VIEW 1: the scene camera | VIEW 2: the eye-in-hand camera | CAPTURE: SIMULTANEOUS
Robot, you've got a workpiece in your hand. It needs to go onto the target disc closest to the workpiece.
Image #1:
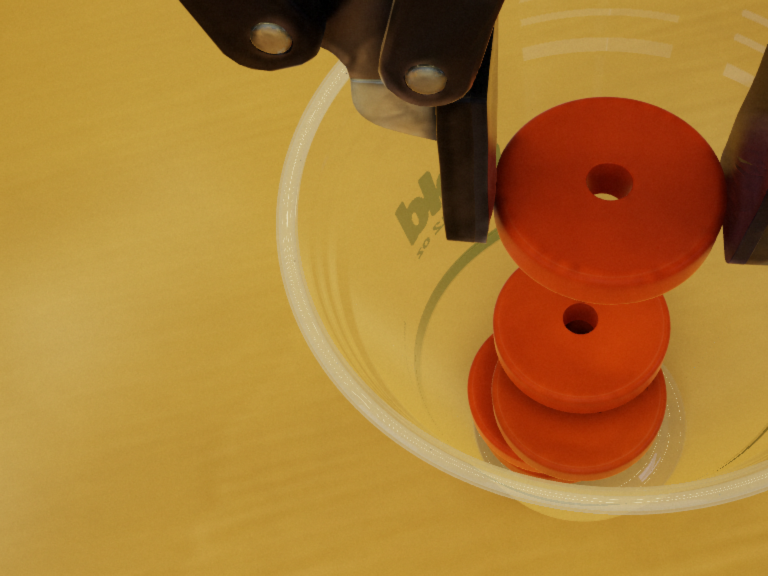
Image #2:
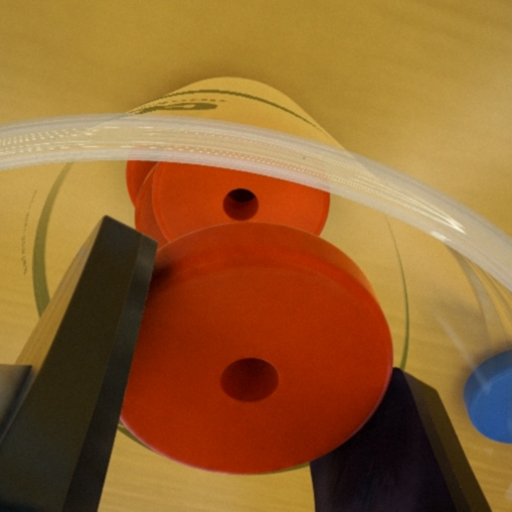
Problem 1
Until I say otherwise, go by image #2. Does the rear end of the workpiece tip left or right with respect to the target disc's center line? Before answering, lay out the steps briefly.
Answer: Leading end at x=247, y=334
10 mm back along its center line: x=250, y=385
If it were straight, that would be at x=245, y=385
The difference has a component of 5.2 px right
At about 7.88 px/mm, that's 5.2 / 7.88 = 0.7 mm
Its rear end leans asin(0.7 / 10) = 4° that way, so its leading end points left
Answer: Right
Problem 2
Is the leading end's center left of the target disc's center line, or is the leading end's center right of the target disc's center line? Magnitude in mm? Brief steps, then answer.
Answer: Leading end at x=247, y=334, target disc at x=240, y=205
Gap along the axis ≈ 42.0 mm
Pushed straight on, it lands at x=252, y=205
Its miss has a component of 11.9 px right
Scale that way ≈ 4.75 px/mm
Offset = 11.9 / 4.75 = 2.5 mm
Answer: 2.5 mm right
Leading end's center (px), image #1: x=602, y=211
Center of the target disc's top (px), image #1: x=580, y=318
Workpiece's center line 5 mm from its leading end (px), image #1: x=606, y=195
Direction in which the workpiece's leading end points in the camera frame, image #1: [0.10, 0.47, 0.87]
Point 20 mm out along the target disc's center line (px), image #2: x=236, y=254
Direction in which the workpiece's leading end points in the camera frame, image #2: [-0.06, -0.47, 0.88]
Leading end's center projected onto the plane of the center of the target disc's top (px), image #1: x=590, y=313
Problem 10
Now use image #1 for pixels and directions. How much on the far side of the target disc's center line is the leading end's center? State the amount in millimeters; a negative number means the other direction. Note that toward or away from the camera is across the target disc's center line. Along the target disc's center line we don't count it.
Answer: 1.5
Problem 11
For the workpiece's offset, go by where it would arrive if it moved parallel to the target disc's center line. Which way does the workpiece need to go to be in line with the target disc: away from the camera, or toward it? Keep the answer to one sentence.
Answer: It needs to go toward the camera.
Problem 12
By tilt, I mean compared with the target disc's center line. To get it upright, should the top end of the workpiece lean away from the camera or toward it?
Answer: toward
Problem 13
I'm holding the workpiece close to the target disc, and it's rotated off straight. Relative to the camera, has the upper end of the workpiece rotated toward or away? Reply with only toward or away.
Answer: away
